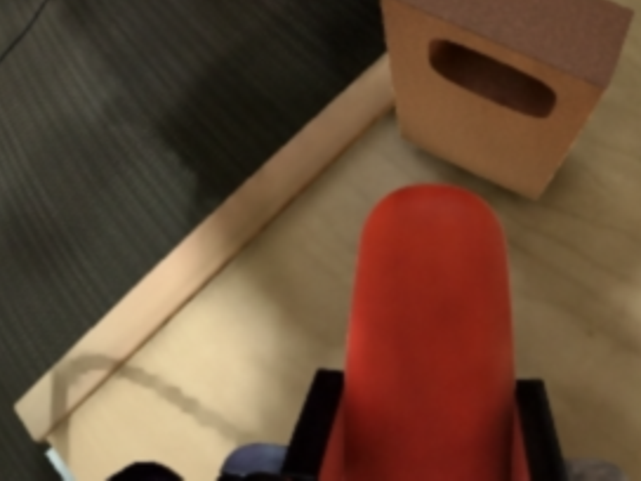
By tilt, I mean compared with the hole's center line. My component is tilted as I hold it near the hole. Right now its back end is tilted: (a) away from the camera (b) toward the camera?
a
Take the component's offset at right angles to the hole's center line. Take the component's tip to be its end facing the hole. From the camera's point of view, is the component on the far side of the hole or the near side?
The far side
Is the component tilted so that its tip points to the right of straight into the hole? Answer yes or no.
no
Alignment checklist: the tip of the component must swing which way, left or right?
right
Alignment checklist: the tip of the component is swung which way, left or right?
left
